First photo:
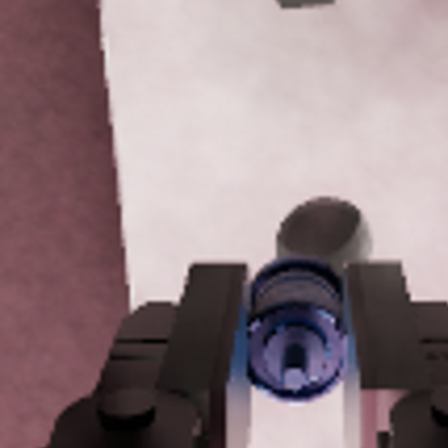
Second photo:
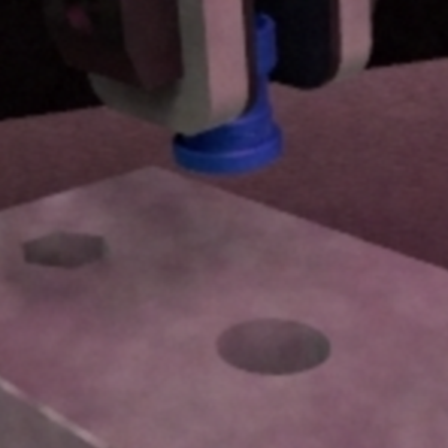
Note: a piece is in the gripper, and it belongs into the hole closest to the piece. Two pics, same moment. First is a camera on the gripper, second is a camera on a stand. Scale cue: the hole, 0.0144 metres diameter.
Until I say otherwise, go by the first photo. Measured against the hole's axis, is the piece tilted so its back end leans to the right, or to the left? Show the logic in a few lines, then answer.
Leading end at (297, 301)
20 mm back along its center line: (294, 369)
If it were straight, that would be at (315, 372)
The difference has a component of 18.8 px to the left
At about 9.01 px/mm, that's 18.8 / 9.01 = 2.1 mm
Its back end leans asin(2.1 / 20) = 6° that way, so its leading end points to the right
Answer: Left
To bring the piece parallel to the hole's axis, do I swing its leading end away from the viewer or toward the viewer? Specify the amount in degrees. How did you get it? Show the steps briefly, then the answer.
If it were straight, the piece would be seen about 24° from end-on
It's seen about 22° from end-on
Its back end leans 24 - 22 = 2° toward the viewer, so its leading end points away from the viewer
Answer: Toward, 2°
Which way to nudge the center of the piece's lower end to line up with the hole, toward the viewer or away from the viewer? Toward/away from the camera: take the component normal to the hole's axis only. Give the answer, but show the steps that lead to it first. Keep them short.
The first photo: leading end at (297, 301), hole at (324, 244)
The second photo: leading end at (228, 153), hole at (272, 345)
Let g be the gap along the axis, d the offset away from the first photo's camera, and s the offset to the right in the first photo
s ≈ -5.6 mm
In the first photo it looks 5.7 mm out along the axis: 0.37 g + 0.93 d + 0.04 s = 5.7
In the second photo it looks 21.4 mm out along the axis: 0.89 g - 0.23 d + 0.4 s = 21.4
Solving: g = 25.6 mm, d = -3.8 mm
Answer: Away
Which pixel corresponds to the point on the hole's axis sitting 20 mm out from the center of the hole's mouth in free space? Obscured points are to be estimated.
(342, 297)
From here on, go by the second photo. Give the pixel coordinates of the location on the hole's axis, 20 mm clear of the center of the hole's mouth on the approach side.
(278, 192)
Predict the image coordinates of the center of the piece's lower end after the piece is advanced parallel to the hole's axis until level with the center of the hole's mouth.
(223, 355)
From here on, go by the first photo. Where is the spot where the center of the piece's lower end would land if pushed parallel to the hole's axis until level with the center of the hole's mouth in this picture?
(281, 231)
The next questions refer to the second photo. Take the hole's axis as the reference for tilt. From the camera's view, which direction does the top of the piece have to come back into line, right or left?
Right
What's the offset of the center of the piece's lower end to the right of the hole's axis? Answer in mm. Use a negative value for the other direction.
-6.1
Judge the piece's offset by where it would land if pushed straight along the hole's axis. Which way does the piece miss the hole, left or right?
left
